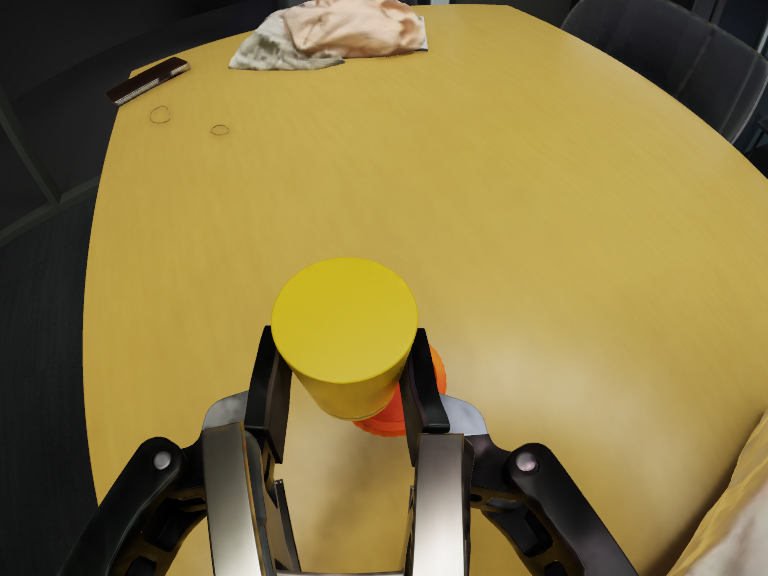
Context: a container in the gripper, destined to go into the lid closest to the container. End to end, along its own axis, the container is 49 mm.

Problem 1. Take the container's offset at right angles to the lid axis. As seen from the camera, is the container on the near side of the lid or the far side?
near
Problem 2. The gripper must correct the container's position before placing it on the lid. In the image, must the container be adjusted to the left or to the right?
To the right
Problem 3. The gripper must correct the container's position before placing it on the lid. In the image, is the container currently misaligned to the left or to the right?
To the left
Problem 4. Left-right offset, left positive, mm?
15.8 mm
